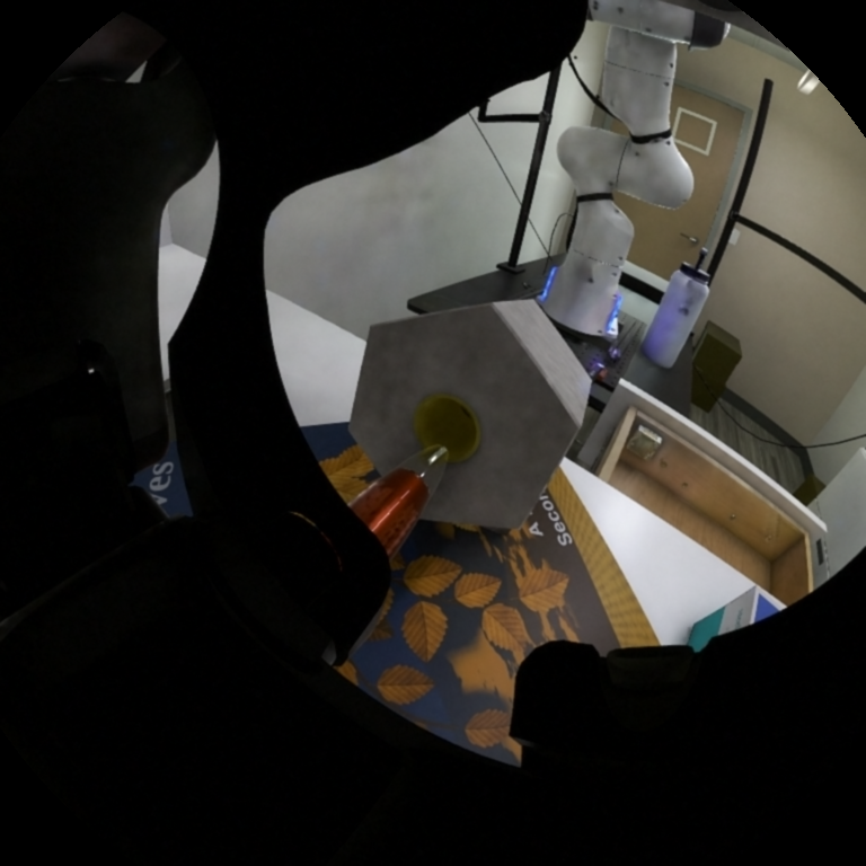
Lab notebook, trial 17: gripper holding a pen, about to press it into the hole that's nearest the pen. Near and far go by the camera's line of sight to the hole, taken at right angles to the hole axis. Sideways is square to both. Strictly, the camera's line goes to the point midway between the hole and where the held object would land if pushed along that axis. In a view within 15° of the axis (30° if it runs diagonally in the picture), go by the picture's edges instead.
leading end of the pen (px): [441, 450]
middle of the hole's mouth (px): [445, 429]
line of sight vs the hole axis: 33.2 deg
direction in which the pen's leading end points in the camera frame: [0.47, -0.47, 0.74]
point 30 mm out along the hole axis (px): [369, 491]

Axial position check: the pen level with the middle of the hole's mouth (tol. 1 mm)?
yes
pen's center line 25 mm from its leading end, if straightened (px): [383, 503]
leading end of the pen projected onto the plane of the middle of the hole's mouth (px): [442, 449]
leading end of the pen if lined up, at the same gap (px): [444, 430]

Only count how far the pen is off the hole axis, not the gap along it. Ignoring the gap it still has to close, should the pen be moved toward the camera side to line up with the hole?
Yes

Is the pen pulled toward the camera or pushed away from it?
pushed

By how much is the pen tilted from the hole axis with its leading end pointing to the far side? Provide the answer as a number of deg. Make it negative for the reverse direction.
-7.0

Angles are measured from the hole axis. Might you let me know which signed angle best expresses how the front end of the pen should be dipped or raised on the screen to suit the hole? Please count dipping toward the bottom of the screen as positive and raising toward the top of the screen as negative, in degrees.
+4.1°

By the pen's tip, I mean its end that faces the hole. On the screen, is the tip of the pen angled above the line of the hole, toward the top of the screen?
Yes
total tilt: 8.2 deg
